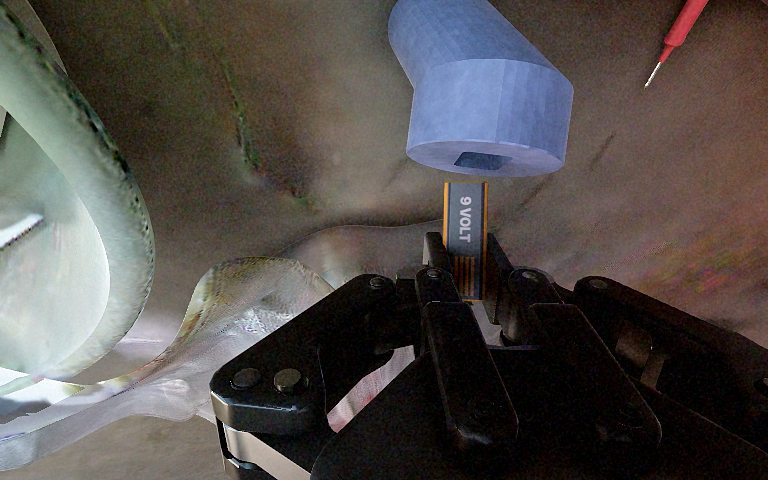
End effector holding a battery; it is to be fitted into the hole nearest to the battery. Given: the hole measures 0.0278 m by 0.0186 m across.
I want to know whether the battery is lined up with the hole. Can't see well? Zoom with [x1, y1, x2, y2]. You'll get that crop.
[350, 90, 570, 310]
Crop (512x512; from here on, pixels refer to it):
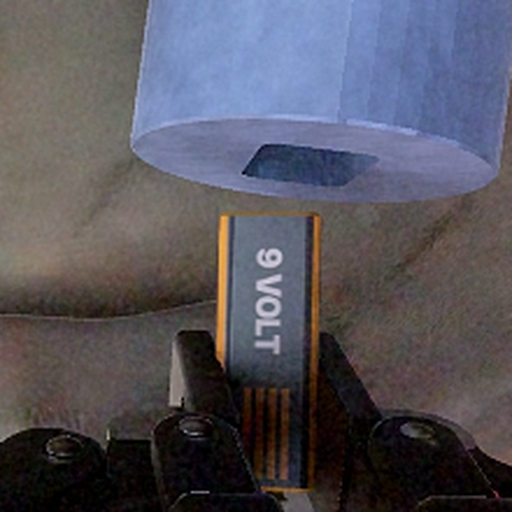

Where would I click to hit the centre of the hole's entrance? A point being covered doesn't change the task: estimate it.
(305, 167)

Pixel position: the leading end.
(266, 223)

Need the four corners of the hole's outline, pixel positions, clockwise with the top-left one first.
(264, 141), (384, 156), (340, 188), (239, 175)

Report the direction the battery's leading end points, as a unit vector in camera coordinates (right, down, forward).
[0.03, -1.00, 0.01]

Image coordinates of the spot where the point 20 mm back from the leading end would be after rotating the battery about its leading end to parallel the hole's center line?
(251, 336)

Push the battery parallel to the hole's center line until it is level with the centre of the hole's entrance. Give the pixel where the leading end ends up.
(273, 169)

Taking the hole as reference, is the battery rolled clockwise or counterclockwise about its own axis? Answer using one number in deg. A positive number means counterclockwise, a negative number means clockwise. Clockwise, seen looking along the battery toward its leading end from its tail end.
7

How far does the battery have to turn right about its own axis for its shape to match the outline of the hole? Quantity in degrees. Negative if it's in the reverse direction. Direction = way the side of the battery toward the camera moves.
7

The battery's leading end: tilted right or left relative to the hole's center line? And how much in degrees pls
6° left

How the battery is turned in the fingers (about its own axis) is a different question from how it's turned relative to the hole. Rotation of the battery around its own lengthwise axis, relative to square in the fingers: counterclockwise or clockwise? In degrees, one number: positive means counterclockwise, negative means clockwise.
8
